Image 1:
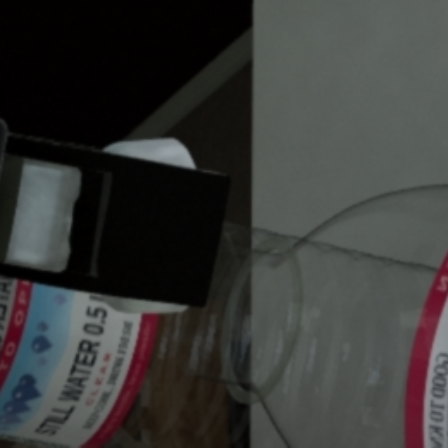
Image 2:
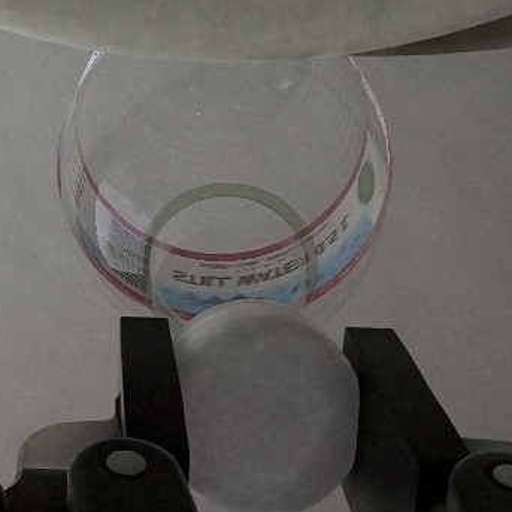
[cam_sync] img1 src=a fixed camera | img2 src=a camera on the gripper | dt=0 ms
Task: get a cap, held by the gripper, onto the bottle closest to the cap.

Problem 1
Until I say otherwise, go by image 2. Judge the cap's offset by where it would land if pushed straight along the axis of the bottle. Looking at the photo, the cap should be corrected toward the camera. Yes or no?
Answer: Yes

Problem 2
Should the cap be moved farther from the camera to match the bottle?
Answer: No

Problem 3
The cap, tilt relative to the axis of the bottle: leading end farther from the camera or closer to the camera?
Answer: farther

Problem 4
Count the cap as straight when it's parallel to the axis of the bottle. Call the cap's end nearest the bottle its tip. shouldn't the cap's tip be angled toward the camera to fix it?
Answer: yes

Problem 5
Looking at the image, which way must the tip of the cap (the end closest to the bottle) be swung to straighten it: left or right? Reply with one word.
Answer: right

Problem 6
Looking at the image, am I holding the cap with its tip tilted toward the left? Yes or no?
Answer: Yes

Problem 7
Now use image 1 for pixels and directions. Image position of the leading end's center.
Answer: (178, 224)

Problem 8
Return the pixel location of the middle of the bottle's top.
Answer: (203, 308)

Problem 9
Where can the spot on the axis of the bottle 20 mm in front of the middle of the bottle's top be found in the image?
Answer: (92, 286)

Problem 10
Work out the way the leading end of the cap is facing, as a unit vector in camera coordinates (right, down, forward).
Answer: [0.93, -0.04, 0.38]

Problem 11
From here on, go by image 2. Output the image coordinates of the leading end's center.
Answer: (251, 397)

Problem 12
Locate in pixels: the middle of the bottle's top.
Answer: (228, 297)

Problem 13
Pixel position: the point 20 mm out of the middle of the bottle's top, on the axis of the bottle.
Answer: (232, 363)

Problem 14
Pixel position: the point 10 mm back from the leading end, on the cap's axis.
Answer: (261, 417)

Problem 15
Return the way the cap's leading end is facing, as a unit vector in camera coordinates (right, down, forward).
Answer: [0.02, -0.02, 1.00]

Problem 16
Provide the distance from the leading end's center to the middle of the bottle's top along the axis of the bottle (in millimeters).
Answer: 6 mm

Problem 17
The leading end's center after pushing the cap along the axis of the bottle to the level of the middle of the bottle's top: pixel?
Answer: (249, 376)

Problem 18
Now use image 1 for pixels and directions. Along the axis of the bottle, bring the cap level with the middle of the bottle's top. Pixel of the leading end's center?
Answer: (210, 231)
